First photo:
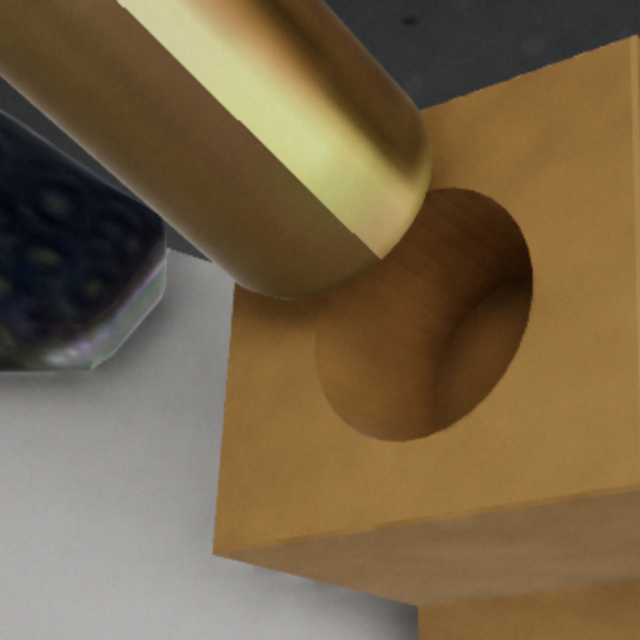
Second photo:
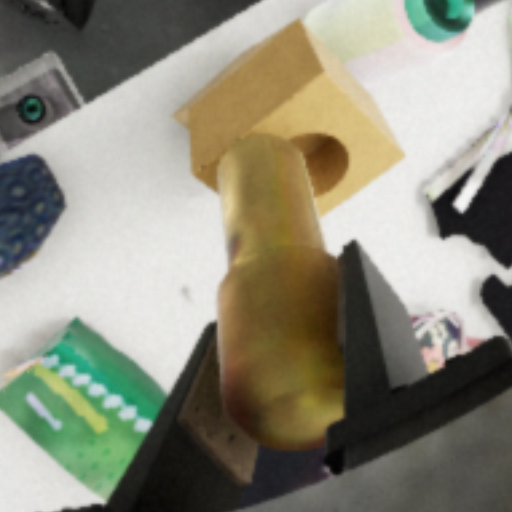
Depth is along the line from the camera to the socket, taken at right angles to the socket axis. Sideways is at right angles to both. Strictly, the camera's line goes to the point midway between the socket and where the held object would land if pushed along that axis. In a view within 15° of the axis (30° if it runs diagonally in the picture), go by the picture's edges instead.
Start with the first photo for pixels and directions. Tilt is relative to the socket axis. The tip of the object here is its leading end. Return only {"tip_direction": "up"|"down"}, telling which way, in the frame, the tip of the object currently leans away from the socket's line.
{"tip_direction": "down"}
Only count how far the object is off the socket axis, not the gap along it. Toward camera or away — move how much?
18.8 mm toward the camera.
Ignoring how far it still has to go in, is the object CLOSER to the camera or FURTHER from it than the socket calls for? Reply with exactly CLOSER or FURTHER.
FURTHER
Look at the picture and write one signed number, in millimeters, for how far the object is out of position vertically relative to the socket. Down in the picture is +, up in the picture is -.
-6.6 mm
